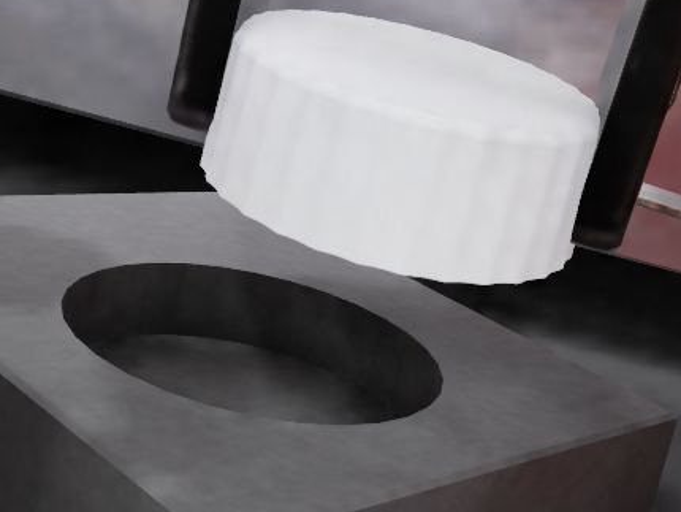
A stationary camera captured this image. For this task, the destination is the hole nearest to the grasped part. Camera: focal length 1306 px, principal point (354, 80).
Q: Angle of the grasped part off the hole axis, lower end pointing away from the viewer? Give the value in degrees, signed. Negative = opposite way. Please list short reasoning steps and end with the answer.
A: If it were straight, the grasped part would be seen about 77° from end-on
It's seen about 71° from end-on
Its top leans 77 - 71 = 6° toward the viewer, so its lower end points away from the viewer
=> 6
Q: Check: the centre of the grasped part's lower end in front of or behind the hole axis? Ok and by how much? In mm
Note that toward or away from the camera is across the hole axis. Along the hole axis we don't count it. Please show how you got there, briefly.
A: Lower end at (386, 199), hole at (255, 334)
Gap along the axis ≈ 21.7 mm
Pushed straight in, it lands at (349, 348)
Its miss has a component of 8.8 px away from the viewer
Scale that way ≈ 2.58 px/mm
Offset = 8.8 / 2.58 = 3.4 mm
=> 3.4 mm behind
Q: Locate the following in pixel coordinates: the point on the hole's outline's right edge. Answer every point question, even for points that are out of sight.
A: (443, 380)
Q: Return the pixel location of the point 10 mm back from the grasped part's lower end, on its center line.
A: (404, 130)
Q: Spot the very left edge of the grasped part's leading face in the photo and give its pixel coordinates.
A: (202, 152)
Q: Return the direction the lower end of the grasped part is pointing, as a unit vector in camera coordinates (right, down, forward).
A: [-0.24, 0.94, 0.24]
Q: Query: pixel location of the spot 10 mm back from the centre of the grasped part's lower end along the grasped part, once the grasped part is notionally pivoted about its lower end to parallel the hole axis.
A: (404, 128)
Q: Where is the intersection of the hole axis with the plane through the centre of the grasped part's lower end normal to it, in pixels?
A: (291, 182)
